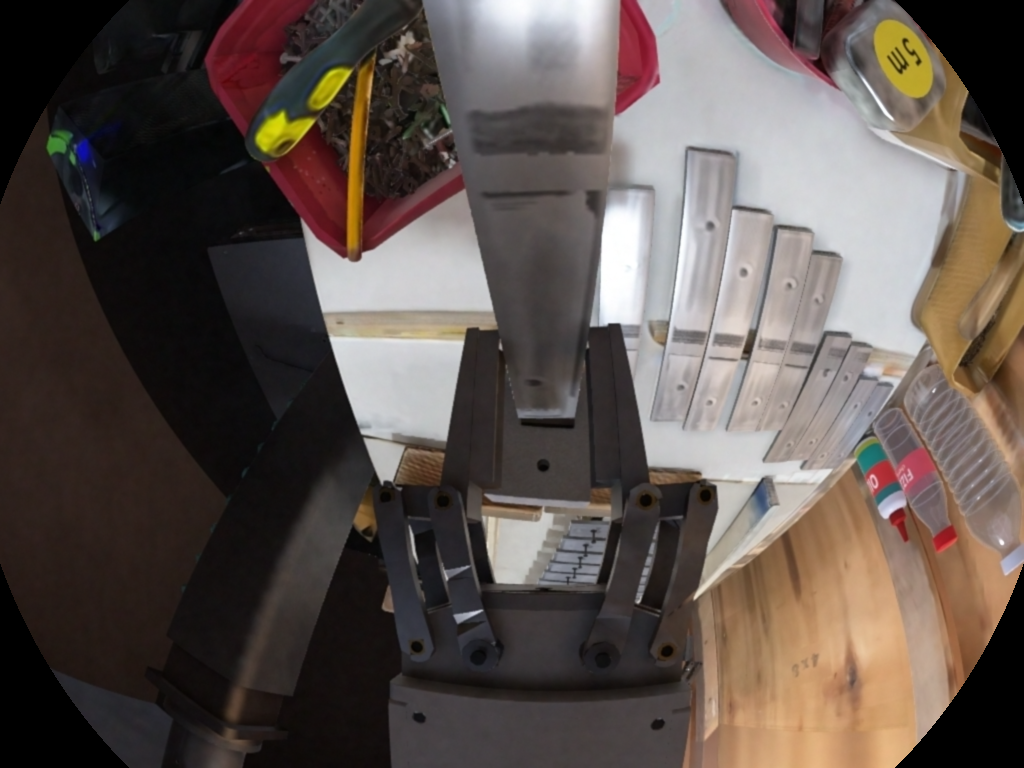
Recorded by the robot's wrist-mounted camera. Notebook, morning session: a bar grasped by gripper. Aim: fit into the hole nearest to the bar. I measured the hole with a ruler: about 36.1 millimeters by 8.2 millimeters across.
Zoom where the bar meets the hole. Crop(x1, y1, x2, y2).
crop(470, 300, 650, 480)
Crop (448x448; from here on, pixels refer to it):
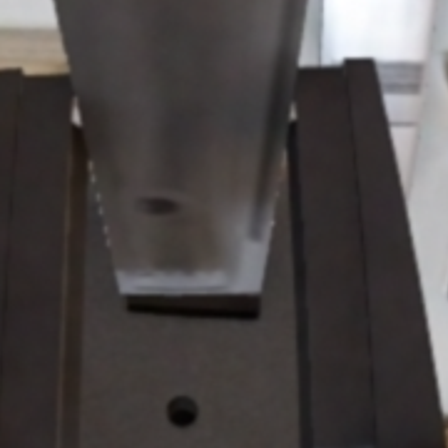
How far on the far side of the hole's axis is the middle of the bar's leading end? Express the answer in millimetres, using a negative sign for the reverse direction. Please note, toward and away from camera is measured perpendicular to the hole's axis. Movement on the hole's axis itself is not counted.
-3.5
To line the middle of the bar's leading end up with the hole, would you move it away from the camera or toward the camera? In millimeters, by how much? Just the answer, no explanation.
Away, 3.5 mm
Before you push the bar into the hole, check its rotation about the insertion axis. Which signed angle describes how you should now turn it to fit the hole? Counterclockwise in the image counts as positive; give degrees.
-5°
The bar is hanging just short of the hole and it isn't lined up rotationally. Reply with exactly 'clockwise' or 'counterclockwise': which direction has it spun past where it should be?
counterclockwise
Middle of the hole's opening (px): (190, 302)
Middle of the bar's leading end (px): (190, 283)
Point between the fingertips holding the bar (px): (185, 106)
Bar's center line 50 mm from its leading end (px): (187, 188)
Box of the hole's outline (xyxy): [119, 283, 261, 322]
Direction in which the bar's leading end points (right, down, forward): [0.09, 0.42, 0.90]
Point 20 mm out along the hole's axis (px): (190, 275)
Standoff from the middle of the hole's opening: 24.1 mm
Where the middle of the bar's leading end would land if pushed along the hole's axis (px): (191, 315)
